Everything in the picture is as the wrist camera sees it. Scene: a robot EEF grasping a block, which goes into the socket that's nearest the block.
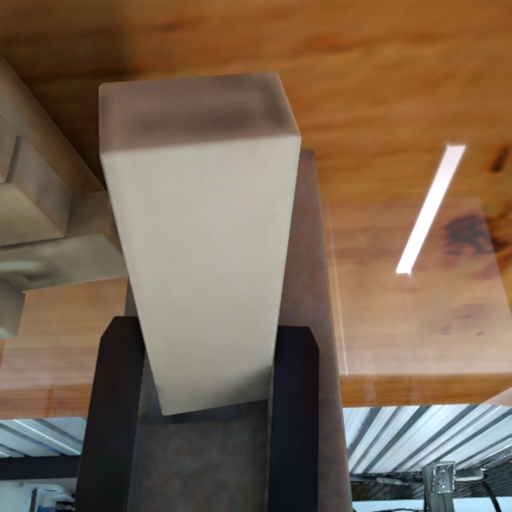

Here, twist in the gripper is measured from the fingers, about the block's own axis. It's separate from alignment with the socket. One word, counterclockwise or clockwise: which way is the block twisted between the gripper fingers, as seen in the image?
counterclockwise

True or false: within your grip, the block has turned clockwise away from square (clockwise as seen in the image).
False

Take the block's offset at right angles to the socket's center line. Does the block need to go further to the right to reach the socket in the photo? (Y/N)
N

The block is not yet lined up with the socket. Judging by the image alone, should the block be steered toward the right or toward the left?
Toward the left

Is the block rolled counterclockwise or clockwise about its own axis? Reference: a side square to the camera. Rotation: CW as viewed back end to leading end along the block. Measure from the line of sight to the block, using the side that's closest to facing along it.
Counterclockwise

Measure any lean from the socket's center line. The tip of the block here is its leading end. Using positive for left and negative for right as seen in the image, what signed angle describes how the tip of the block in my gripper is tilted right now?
12°

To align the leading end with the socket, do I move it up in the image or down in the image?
Down

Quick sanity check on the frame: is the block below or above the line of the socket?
Above

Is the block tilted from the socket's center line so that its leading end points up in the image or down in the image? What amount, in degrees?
10 degrees down

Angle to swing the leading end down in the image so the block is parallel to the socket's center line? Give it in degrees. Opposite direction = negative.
-10

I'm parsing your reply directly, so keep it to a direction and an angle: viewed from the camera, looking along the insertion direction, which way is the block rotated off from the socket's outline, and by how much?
counterclockwise 10°

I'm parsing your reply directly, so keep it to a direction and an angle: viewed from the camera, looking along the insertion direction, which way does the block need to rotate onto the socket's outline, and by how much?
clockwise 10°

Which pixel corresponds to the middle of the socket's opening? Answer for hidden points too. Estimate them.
(193, 388)

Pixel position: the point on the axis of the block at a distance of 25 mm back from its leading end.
(208, 321)

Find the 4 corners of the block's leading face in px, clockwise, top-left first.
(157, 358), (256, 344), (268, 399), (162, 416)

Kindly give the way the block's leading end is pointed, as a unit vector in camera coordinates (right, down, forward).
[-0.04, 0.63, 0.78]

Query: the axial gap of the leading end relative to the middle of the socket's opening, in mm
4.3

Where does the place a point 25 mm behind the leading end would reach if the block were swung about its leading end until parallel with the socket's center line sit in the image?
(179, 342)

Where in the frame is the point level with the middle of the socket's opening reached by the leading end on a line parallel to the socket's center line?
(216, 383)
